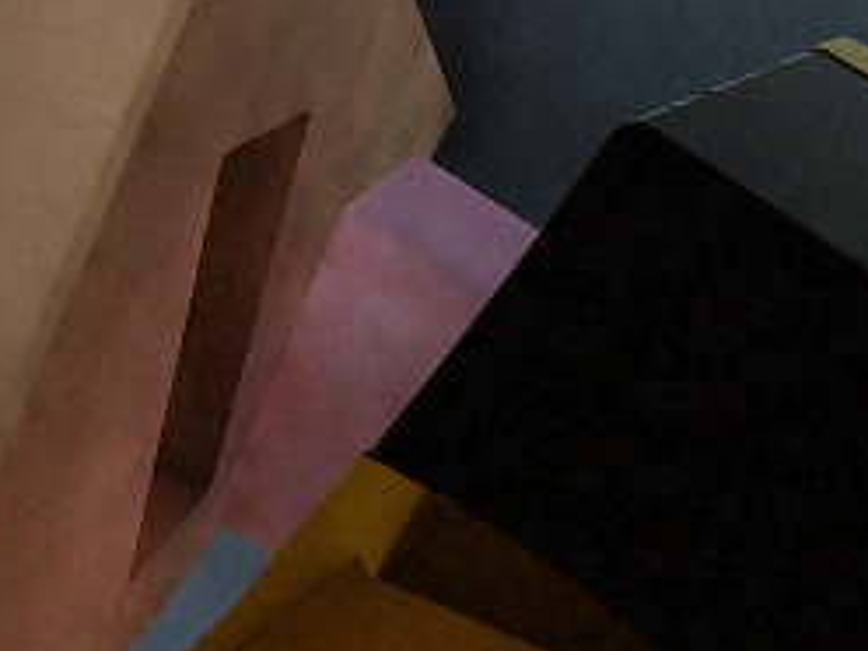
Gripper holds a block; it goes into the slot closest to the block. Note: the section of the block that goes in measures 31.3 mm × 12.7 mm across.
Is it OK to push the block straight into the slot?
Not yet. Swing the block's rear end 10° toward the top of the picture, pivoting on its leading end. Roll it 7° clockwise, as seen from its rear end. Shift the block 3 mm toward the bottom of the picture and 6 mm to the near side. Then slide it straight in.
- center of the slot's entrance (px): (215, 355)
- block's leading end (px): (304, 346)
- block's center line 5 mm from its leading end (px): (364, 384)
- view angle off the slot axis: 76°
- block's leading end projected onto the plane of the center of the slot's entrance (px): (252, 324)
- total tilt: 10°
